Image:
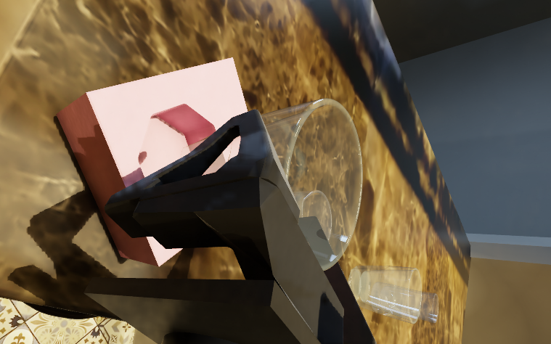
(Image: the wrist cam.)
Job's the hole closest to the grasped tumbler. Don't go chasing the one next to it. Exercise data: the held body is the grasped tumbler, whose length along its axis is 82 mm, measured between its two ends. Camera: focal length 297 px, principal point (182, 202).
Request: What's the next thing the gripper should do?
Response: Swing the grasped tumbler's back end 4° toward the top of the picture, pivoting on its leading end. Move the grasped tumbler 0.0158 m toward the top of the picture and 0.0123 m to the near side. Then slide it straight in.
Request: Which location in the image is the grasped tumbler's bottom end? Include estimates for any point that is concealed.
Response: (206, 183)
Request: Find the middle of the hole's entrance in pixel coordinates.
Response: (187, 161)
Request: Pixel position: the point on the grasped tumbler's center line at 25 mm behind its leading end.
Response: (235, 184)
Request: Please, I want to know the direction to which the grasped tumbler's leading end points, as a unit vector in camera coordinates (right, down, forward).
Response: [-0.65, -0.07, 0.76]
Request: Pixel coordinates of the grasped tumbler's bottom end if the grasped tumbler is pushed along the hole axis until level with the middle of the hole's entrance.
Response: (203, 183)
